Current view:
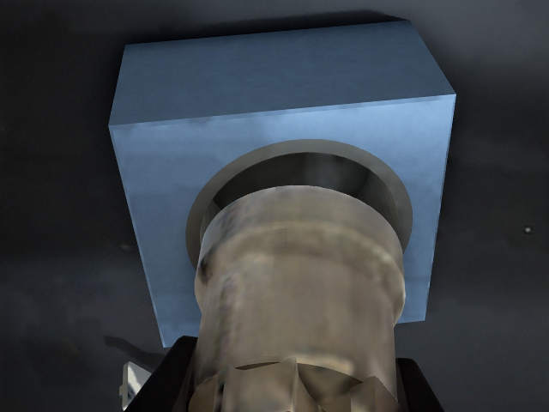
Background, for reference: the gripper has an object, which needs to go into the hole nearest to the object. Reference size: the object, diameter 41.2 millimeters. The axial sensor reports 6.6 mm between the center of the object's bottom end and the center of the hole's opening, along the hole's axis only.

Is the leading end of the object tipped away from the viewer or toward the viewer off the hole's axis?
toward
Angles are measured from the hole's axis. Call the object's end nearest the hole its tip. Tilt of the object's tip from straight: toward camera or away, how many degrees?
Toward, 2°
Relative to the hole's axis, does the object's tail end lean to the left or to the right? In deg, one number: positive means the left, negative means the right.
10
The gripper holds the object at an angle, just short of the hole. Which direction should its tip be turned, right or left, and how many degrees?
Left, 10 degrees
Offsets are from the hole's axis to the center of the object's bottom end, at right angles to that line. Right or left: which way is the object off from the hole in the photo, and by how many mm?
Left, 0.7 mm
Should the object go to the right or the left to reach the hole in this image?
The right
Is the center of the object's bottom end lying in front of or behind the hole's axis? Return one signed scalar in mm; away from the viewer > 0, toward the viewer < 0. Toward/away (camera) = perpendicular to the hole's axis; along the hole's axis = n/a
0.2
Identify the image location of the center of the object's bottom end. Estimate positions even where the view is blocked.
(301, 259)
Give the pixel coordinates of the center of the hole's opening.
(300, 236)
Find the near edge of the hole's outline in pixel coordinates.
(285, 154)
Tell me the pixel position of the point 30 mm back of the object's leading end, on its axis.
(292, 389)
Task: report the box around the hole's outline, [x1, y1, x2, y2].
[200, 152, 398, 306]
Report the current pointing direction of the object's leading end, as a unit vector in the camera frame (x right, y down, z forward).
[0.08, -0.67, 0.74]
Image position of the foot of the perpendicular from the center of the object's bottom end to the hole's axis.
(304, 258)
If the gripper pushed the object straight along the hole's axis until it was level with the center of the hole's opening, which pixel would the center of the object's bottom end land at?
(297, 237)
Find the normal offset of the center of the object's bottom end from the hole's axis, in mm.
0.7 mm
